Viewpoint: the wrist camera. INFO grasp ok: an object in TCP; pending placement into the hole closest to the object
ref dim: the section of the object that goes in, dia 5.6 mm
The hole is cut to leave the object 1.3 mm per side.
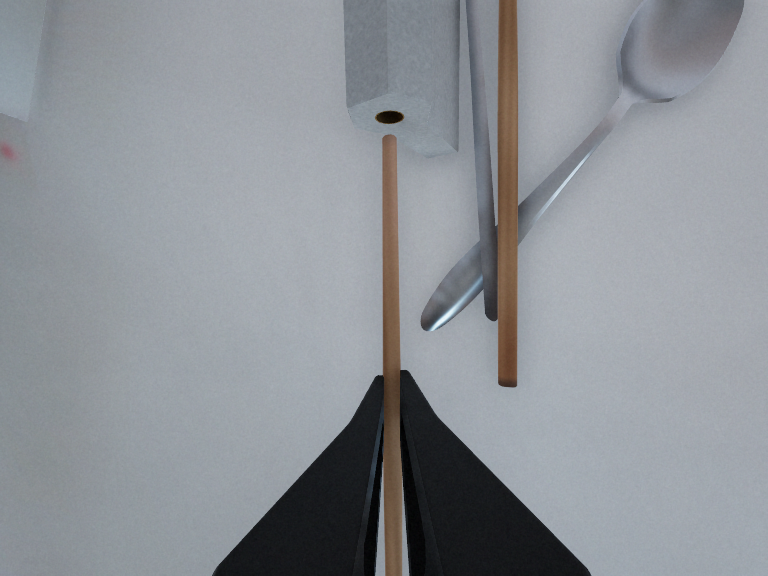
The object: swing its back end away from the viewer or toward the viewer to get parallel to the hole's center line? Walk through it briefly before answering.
If it were straight, the object would be seen about 69° from end-on
It's seen about 75° from end-on
Its back end leans 75 - 69 = 6° away from the viewer, so its leading end points toward the viewer
Answer: Toward
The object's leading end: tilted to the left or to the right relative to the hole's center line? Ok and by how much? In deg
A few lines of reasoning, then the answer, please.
Leading end at (389,135)
50 mm back along its center line: (390,291)
If it were straight, that would be at (391,293)
The difference has a component of 0.8 px to the left
At about 2.93 px/mm, that's 0.8 / 2.93 = 0.3 mm
Its back end leans asin(0.3 / 50) = 0° that way
Answer: 0°
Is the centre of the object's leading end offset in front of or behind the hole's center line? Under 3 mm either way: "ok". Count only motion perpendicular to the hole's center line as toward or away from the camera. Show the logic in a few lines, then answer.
Leading end at (389,135), hole at (389,117)
Gap along the axis ≈ 5.3 mm
Pushed straight in, it lands at (389,118)
Its miss has a component of 0.4 px away from the viewer
Scale that way ≈ 1.47 px/mm
Offset = 0.4 / 1.47 = 0.3 mm
Answer: ok
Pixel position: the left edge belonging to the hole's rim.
(376,118)
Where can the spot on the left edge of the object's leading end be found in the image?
(382,135)
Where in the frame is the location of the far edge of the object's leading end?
(389,137)
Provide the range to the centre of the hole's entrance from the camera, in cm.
10.6 cm
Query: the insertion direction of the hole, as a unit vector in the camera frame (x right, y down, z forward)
[-0.02, -0.99, -0.11]
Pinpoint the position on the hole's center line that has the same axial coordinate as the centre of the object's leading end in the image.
(389,135)
